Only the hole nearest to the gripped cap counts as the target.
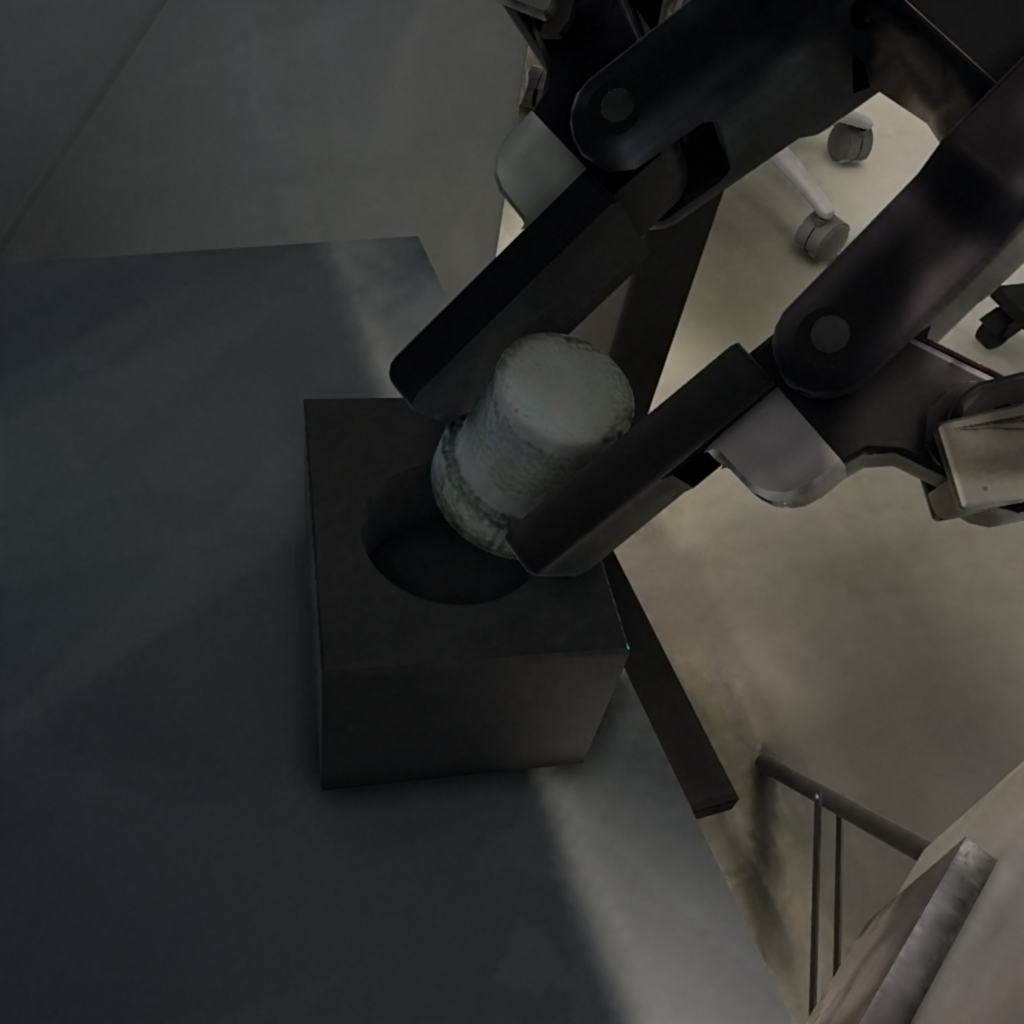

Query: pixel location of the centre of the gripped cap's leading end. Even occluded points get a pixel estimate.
[511, 488]
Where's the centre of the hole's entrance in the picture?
[454, 529]
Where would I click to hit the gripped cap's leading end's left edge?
[431, 463]
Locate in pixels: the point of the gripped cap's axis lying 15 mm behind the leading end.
[544, 429]
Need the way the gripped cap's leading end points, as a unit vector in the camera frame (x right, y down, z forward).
[-0.30, 0.52, 0.80]
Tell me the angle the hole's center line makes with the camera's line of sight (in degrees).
40.7
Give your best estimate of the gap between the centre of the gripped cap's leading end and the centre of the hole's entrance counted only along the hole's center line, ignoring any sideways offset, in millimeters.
5.1
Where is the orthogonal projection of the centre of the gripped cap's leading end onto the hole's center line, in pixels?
[457, 506]
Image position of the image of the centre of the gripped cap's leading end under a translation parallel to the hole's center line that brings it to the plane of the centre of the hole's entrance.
[506, 510]
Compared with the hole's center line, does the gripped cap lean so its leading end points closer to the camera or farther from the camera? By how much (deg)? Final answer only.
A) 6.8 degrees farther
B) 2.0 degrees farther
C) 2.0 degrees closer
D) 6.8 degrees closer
A
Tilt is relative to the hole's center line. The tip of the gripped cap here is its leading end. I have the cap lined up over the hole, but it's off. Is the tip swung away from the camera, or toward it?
Away from the camera.
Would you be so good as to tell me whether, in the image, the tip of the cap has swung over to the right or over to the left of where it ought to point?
It has swung 10.3° over to the left.
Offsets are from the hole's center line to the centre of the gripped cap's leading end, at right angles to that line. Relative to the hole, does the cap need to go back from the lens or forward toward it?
Forward toward the lens, 5.8 mm.
